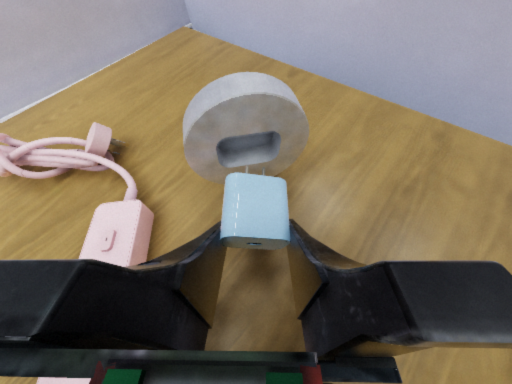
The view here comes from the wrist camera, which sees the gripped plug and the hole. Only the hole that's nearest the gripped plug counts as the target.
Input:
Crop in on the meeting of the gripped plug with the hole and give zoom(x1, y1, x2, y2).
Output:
zoom(160, 70, 340, 250)
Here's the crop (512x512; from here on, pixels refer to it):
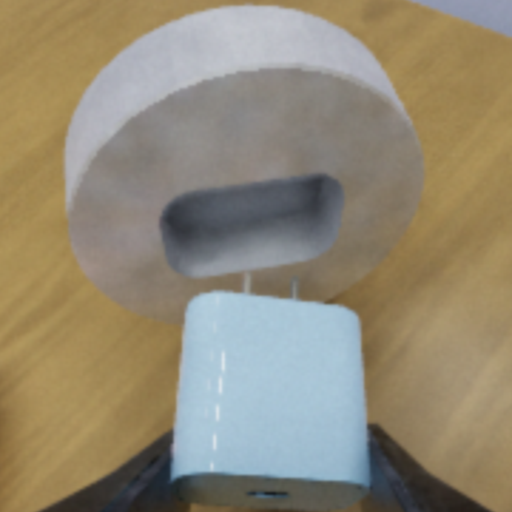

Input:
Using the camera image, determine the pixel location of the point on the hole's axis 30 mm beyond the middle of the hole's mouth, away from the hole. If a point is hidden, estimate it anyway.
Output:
[279, 322]

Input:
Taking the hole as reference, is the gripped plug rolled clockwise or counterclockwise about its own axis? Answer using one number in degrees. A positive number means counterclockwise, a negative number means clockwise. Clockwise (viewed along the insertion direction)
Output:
-10

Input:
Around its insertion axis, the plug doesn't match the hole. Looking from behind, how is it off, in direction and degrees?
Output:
Clockwise by 10°

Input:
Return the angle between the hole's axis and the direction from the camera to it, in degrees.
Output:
48°

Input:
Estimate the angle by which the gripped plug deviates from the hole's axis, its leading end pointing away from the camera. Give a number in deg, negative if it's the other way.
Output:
0

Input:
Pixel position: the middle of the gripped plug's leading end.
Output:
[270, 275]

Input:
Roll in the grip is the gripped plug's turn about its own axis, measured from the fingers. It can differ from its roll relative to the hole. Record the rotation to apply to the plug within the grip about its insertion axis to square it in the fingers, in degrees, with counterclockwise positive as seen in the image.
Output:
+14°

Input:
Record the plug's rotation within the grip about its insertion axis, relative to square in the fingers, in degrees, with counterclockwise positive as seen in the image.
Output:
-14°

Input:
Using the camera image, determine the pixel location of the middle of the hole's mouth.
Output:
[254, 229]

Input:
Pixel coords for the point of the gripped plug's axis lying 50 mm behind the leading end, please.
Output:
[268, 457]

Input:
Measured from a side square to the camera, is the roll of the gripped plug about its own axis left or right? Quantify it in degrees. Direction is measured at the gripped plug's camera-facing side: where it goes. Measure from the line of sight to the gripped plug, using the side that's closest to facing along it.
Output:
right, 11°

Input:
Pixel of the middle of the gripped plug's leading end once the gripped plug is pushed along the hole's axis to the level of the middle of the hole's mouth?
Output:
[262, 246]

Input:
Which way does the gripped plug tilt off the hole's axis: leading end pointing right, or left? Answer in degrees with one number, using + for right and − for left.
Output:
13

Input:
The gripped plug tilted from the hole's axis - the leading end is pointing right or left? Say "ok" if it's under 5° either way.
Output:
right

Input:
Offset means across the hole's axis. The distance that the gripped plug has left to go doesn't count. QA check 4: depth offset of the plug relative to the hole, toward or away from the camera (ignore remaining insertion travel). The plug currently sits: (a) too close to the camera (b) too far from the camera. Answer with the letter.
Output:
b

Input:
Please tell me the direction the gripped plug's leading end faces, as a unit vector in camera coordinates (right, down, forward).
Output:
[0.01, -0.88, 0.48]
